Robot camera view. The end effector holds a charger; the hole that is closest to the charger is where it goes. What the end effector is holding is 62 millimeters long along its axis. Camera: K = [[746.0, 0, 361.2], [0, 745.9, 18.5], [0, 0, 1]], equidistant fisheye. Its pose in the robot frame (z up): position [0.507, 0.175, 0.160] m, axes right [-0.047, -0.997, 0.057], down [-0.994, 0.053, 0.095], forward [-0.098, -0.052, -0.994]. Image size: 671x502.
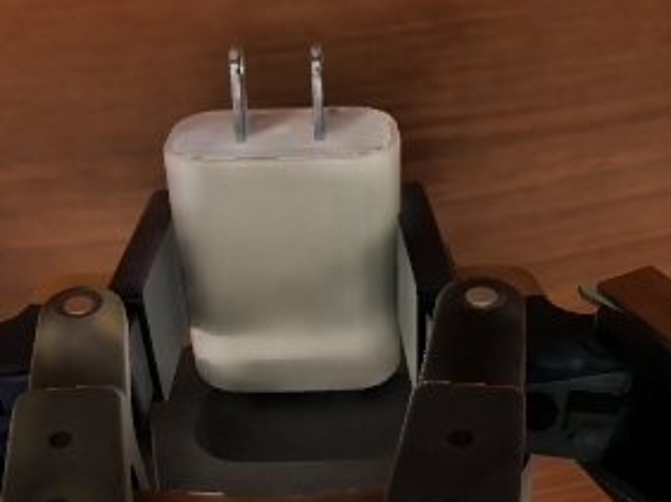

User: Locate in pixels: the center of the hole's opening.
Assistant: (315, 414)
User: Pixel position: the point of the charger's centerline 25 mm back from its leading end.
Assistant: (289, 245)
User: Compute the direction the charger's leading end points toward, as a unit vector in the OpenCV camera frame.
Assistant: [0.02, 0.97, 0.24]
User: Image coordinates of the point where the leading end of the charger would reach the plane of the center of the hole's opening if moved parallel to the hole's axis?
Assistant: (299, 368)
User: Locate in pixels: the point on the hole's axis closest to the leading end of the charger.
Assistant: (313, 398)
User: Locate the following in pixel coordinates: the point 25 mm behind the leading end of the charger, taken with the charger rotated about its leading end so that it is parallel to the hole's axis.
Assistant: (287, 236)
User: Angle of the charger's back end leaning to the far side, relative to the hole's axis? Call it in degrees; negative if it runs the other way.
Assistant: -8
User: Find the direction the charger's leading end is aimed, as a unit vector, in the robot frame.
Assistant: [-0.99, 0.02, -0.15]
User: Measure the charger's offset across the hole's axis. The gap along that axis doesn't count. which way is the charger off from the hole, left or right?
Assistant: left
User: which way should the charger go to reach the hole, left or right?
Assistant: right
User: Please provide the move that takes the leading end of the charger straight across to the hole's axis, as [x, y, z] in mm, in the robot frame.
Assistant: [0.0, -3.0, 16.0]
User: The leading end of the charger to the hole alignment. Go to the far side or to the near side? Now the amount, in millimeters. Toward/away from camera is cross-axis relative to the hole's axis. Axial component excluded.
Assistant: 16.2 mm to the near side
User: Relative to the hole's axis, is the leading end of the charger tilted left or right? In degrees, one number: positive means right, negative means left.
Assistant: 0
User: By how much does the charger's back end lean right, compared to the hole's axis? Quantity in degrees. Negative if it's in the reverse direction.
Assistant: 0
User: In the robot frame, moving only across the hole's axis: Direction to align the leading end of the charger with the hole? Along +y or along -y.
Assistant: -y
